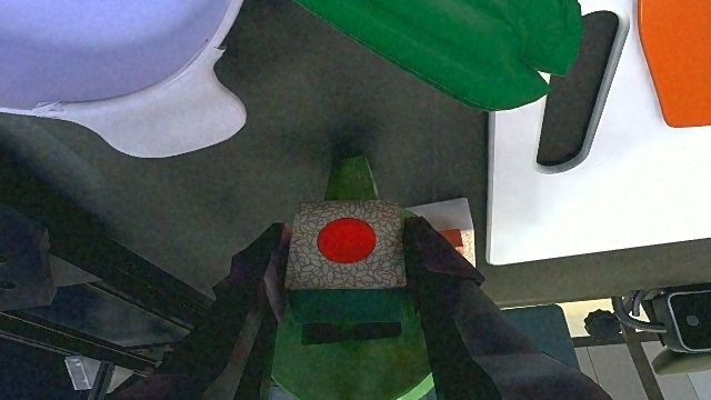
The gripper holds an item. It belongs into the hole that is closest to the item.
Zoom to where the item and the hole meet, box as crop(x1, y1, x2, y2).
crop(210, 150, 450, 390)
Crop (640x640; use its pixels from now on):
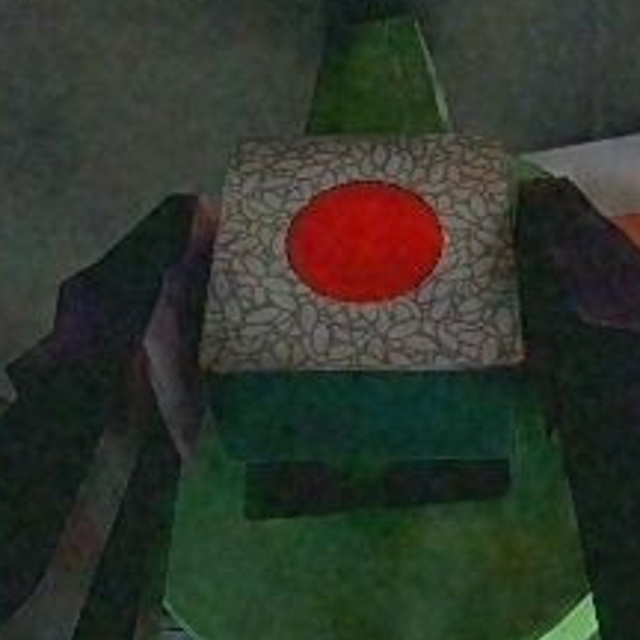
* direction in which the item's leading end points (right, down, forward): [0.03, 0.71, 0.71]
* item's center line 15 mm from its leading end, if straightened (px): (335, 288)
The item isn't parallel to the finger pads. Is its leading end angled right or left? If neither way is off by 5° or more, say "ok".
ok
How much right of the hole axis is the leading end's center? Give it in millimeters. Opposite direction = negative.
3.3
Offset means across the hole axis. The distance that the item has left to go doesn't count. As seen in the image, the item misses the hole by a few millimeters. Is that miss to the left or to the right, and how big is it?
To the right, 3.3 mm
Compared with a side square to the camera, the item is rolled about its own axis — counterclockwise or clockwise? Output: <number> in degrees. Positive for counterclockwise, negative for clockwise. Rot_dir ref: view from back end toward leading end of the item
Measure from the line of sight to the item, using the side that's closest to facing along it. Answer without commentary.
-4.0
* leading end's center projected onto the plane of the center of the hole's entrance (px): (394, 368)
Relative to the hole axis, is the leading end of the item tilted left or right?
left
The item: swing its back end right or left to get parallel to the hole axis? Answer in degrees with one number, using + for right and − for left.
-14.2
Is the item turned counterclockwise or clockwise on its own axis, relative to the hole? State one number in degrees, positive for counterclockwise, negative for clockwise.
0.4
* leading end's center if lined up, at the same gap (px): (347, 344)
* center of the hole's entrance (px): (372, 376)
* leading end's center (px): (370, 336)
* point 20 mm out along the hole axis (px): (327, 318)
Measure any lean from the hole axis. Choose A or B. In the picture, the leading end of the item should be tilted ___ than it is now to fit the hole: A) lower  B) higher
B
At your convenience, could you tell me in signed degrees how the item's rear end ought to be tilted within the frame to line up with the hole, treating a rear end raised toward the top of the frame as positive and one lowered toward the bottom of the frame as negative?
-10.4°
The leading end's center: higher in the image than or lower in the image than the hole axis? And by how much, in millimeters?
higher, 0.7 mm
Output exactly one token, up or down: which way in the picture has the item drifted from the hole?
up
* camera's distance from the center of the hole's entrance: 15.4 cm
